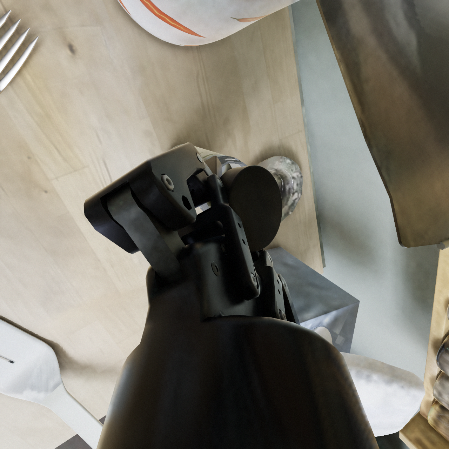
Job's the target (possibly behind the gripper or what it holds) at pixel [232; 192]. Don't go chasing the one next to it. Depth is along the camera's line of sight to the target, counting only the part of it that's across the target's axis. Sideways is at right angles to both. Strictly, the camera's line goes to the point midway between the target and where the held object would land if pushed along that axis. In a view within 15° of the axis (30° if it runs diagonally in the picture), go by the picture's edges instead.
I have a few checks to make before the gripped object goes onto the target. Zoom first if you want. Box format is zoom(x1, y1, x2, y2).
zoom(120, 140, 290, 310)
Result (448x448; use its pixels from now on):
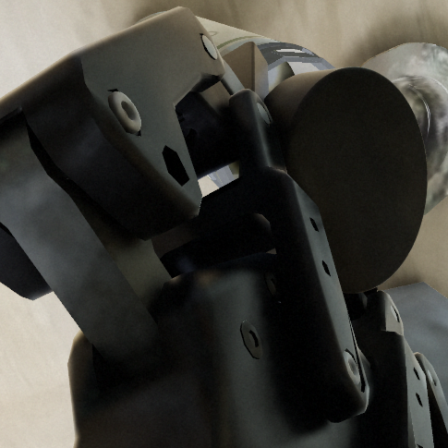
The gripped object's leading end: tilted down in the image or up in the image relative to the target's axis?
Down
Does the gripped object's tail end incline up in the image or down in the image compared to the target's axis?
Up
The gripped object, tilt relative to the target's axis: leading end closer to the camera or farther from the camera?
Closer
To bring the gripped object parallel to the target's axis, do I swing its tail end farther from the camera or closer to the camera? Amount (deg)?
9° closer
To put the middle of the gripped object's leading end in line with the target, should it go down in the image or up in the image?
Up
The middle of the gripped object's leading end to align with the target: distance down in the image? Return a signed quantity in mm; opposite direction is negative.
-6.8
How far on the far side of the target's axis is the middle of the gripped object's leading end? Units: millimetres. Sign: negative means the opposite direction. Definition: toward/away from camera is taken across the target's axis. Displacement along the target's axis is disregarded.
-5.8
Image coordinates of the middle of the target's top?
x=295, y=137
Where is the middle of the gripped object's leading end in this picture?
x=318, y=180
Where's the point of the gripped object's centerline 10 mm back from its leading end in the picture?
x=350, y=180
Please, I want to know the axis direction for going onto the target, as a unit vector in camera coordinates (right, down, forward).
[-0.44, -0.34, 0.83]
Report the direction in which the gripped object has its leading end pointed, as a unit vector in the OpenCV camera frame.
[-0.68, -0.04, 0.73]
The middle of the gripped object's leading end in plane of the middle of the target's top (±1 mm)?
No
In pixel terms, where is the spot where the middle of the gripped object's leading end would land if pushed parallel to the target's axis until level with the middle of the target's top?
x=267, y=150
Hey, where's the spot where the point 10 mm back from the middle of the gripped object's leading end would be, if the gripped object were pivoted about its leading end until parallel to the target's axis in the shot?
x=340, y=193
